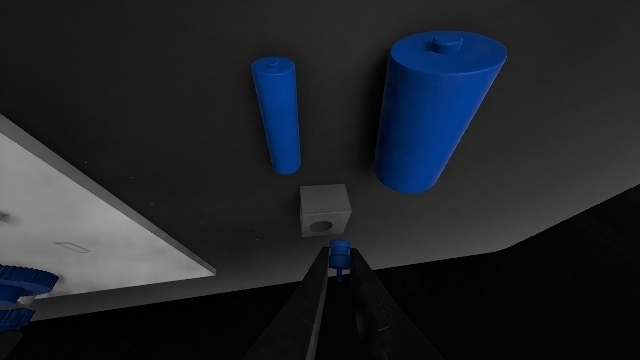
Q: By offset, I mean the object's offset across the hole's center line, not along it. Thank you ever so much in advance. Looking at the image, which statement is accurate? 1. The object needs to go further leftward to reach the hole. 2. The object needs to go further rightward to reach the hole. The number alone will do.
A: 1

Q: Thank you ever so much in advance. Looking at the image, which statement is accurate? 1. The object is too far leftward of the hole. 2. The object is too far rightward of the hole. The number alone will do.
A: 2

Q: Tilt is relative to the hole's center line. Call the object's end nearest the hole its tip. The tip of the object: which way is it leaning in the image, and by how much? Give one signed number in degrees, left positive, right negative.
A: -12.3°

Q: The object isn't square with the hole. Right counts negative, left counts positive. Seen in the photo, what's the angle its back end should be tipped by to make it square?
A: -12.3°

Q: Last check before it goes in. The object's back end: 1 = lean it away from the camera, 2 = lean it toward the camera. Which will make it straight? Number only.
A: 2

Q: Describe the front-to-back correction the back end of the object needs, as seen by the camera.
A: Leaning toward the camera

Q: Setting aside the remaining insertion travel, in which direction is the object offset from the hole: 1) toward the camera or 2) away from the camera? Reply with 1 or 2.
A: 1

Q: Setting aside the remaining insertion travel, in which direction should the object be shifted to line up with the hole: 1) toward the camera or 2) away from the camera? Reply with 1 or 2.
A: 2
